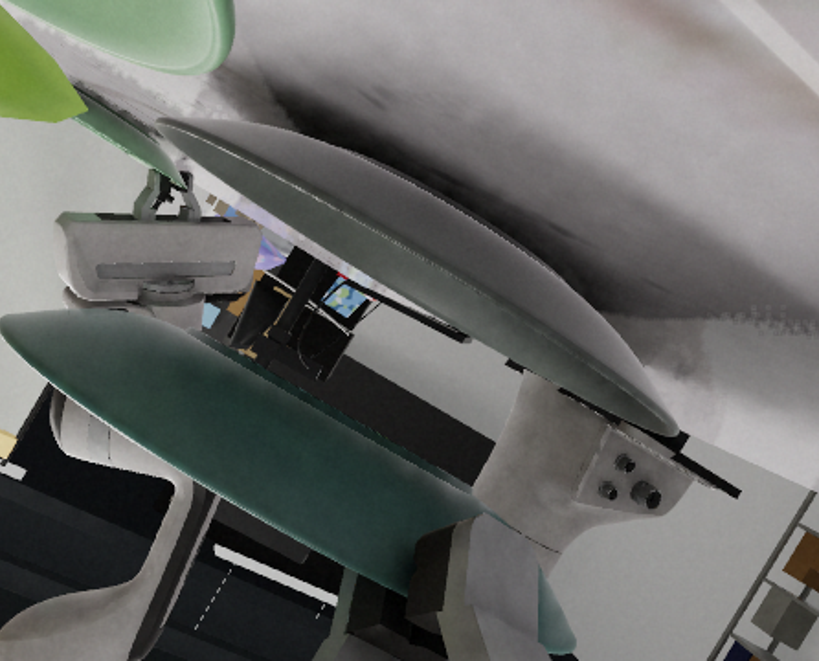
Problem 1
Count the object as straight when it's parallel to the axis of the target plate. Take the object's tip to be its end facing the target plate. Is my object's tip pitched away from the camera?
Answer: Yes.

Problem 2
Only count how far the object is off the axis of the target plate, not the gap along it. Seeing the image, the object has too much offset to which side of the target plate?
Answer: The left

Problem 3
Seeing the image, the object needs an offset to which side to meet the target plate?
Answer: The right

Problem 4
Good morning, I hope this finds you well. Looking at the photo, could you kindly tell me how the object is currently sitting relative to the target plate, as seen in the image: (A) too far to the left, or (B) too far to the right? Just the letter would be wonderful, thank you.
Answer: A
